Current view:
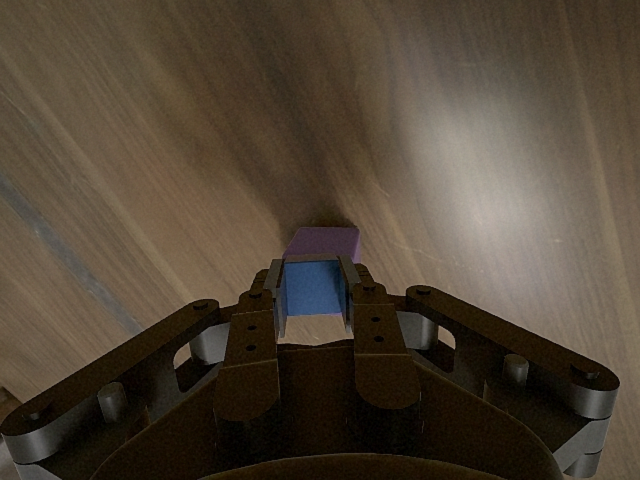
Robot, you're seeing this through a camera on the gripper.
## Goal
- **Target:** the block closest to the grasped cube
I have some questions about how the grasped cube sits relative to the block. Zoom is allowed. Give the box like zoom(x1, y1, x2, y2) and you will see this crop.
zoom(250, 180, 430, 360)
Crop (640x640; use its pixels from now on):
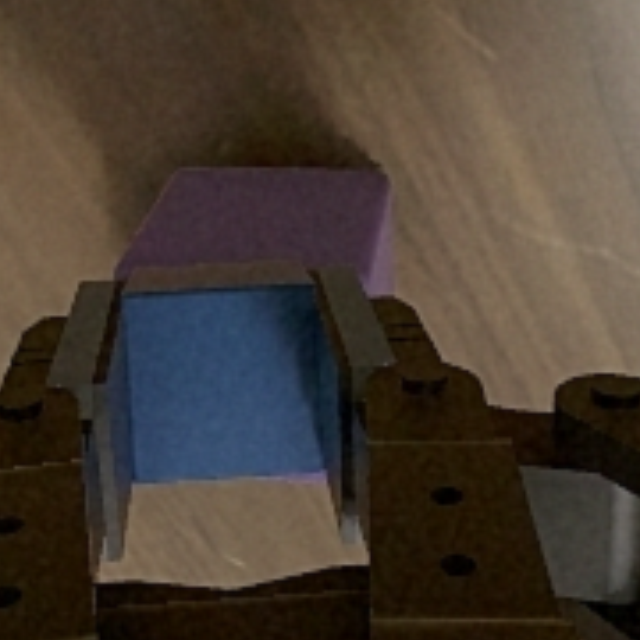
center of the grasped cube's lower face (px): [221, 345]
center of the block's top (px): [244, 382]
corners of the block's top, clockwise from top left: [110, 269], [365, 278], [371, 490], [139, 473]
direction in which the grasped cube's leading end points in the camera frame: [-0.04, -0.09, 1.00]
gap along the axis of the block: 10 mm
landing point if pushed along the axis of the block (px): [234, 311]
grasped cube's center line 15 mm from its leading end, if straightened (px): [197, 403]

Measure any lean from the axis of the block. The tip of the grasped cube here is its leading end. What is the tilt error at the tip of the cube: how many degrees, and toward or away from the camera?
25° away from the camera

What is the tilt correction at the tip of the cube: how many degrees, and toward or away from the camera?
25° toward the camera

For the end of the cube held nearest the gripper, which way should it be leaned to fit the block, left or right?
left

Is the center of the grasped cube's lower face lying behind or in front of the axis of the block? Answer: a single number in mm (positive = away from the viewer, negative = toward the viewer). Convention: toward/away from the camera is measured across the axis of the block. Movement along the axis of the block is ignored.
-12

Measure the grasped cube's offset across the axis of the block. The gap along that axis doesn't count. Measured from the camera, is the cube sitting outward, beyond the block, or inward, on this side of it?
Inward

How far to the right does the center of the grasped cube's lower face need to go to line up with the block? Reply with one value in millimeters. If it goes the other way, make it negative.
5

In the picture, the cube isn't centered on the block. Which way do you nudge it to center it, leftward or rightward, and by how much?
Rightward, 5 mm
